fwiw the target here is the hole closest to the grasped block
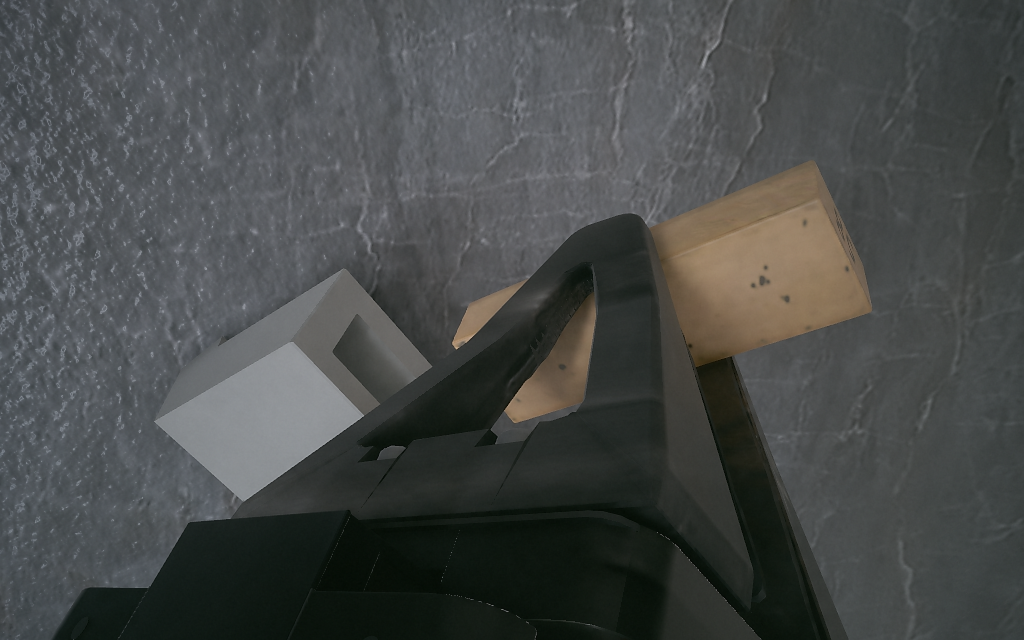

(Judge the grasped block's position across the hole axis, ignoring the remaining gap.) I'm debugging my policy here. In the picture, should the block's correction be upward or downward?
Upward

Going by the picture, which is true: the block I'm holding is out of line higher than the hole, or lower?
lower

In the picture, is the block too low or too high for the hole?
It's too low in the picture.

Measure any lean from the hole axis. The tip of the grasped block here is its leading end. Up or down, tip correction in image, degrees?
Down 4°

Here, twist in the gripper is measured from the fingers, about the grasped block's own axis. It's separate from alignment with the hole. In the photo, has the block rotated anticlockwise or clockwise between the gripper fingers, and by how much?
It has rotated 8° clockwise between the fingers.

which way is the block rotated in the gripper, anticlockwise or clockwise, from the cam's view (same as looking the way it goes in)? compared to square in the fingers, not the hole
clockwise

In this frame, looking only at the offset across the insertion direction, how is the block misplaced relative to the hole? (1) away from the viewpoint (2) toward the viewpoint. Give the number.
1

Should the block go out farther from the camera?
No

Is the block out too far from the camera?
Yes
